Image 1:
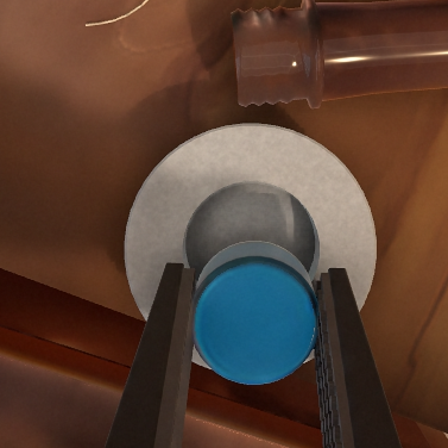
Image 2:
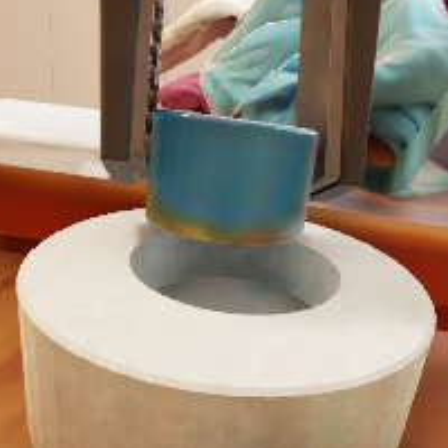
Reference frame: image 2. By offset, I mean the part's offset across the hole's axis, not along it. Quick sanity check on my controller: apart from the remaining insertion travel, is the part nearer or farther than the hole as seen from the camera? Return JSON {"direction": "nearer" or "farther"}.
{"direction": "farther"}
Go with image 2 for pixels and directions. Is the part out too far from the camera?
Yes
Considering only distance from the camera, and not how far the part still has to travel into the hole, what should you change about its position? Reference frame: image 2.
Move it closer to the camera
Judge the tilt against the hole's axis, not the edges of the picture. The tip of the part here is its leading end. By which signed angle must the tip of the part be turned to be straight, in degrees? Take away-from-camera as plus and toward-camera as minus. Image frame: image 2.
+4°
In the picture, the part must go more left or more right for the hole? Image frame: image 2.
More right
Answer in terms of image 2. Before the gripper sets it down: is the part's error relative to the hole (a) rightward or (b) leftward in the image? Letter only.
b
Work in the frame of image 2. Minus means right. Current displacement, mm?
3.2 mm
